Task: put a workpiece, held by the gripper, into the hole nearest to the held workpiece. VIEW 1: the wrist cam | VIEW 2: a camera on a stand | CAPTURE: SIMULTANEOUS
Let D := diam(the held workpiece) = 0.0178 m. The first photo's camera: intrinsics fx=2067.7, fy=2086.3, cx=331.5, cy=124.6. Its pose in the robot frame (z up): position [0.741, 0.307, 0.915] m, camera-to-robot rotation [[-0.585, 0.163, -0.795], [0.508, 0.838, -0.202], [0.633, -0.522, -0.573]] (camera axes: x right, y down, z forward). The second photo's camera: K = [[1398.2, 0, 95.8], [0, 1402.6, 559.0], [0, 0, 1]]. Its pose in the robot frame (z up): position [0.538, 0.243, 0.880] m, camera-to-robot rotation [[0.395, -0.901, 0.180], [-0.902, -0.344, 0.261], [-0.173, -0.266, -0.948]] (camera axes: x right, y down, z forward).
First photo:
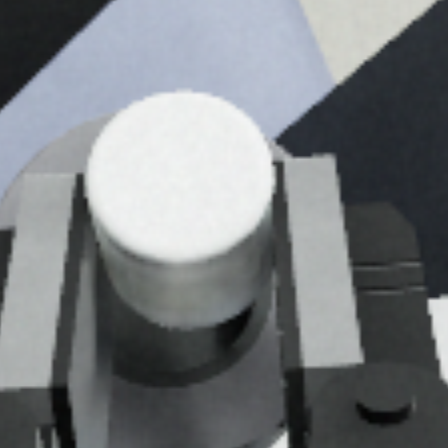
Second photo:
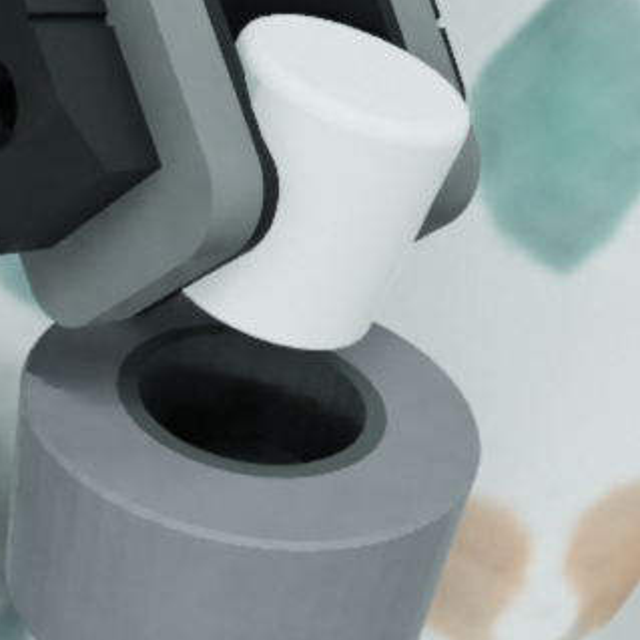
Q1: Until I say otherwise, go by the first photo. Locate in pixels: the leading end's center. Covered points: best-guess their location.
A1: x=190, y=247

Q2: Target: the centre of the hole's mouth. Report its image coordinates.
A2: x=166, y=279

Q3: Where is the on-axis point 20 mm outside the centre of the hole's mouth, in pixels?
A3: x=180, y=229

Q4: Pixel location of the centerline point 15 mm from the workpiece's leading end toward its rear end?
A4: x=181, y=186

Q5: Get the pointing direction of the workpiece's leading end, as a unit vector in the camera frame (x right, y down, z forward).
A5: [0.00, 0.44, 0.90]

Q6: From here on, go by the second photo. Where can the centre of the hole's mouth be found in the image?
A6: x=251, y=395

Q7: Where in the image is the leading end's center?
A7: x=265, y=284

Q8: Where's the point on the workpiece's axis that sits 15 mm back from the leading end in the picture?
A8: x=341, y=111

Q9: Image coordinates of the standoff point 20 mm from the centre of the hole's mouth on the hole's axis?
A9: x=297, y=176

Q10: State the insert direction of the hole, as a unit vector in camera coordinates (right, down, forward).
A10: [-0.10, 0.76, 0.64]

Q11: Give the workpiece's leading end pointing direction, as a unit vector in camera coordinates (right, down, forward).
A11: [-0.29, 0.71, 0.64]

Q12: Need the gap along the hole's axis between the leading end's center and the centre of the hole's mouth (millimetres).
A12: 11.4 mm

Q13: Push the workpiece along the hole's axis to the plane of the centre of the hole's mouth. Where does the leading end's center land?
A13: x=240, y=403

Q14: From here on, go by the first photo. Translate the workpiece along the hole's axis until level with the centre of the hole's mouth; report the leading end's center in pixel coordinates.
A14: x=182, y=275

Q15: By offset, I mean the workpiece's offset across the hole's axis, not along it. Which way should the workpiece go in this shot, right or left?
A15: It should go left.

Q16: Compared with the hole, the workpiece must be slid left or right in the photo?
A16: Left

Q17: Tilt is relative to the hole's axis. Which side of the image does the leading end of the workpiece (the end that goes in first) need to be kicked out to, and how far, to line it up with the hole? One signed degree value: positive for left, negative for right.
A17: 8.2°

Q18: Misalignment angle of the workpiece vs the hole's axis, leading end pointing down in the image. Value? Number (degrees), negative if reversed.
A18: +7.4

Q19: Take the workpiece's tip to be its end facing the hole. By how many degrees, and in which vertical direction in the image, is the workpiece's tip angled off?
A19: 7.4° down

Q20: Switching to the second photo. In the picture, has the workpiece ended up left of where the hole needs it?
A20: Yes
